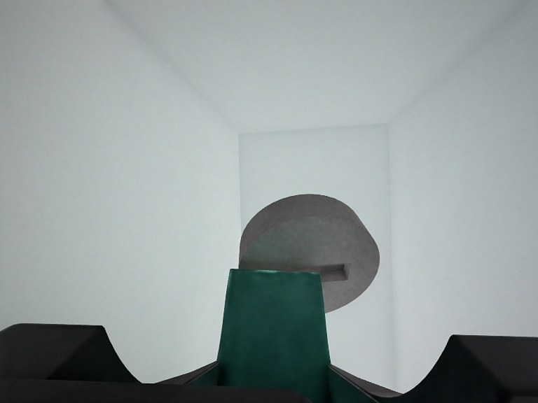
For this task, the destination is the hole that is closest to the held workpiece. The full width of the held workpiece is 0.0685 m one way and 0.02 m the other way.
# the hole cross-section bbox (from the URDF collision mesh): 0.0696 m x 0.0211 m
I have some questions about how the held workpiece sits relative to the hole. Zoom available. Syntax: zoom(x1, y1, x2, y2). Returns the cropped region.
zoom(110, 123, 390, 403)
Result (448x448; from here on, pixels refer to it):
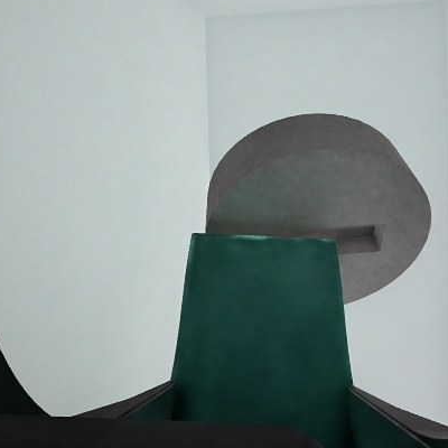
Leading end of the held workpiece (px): [262, 247]
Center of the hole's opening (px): [318, 243]
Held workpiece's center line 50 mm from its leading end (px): [261, 360]
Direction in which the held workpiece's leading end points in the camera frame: [0.03, -0.61, 0.79]
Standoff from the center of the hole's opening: 9.6 mm
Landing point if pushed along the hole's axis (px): [261, 232]

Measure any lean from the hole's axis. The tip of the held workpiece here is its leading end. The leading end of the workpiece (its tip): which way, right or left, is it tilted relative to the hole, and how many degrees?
Right, 7°

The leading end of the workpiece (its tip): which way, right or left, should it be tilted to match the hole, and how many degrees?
Left, 7°

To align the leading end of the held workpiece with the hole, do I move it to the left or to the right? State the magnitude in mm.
Right, 28.4 mm

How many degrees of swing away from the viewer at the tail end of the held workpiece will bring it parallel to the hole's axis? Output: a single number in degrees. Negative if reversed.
-6

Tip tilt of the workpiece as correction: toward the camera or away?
As correction, the tip should be tilted 6° away from the camera.

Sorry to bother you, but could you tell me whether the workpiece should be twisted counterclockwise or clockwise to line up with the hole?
Counterclockwise

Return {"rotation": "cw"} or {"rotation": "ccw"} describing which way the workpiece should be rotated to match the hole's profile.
{"rotation": "ccw"}

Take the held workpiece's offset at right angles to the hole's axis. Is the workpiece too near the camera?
Yes

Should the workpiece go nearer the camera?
No
